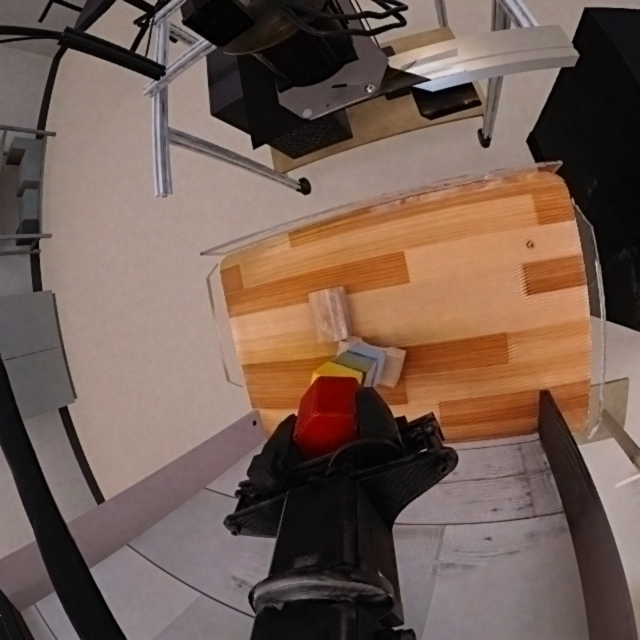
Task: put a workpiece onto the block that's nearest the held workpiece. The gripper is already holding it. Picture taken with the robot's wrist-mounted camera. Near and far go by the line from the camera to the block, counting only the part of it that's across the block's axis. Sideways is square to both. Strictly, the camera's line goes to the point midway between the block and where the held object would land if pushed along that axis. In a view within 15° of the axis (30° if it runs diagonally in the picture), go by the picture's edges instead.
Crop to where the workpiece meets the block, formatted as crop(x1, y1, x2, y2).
crop(220, 340, 420, 540)
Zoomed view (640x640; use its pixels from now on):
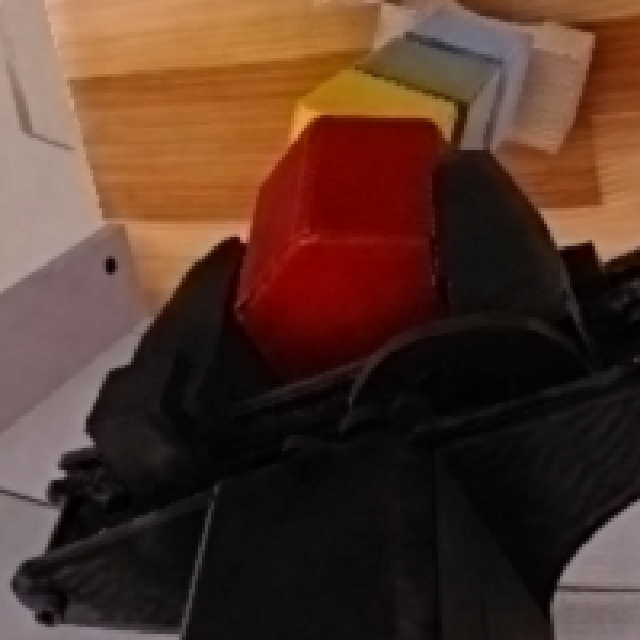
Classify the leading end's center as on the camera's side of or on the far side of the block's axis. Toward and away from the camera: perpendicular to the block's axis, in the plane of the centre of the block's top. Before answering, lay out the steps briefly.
Leading end at (370, 200), block at (340, 187)
Gap along the axis ≈ 14.0 mm
Pushed straight on, it lands at (395, 174)
Its miss has a component of 48.0 px towards the camera
Scale that way ≈ 4.12 px/mm
Offset = 48.0 / 4.12 = 11.7 mm
Final answer: Camera's side
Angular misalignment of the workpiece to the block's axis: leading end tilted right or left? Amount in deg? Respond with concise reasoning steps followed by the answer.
Leading end at (370, 200)
30 mm back along its center line: (368, 293)
If it were straight, that would be at (303, 268)
The difference has a component of 62.7 px right
At about 5.98 px/mm, that's 62.7 / 5.98 = 10.5 mm
Its rear end leans asin(10.5 / 30) = 20° that way, so its leading end points left
Final answer: Left, 20°
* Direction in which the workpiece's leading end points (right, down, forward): [0.05, -0.28, 0.96]
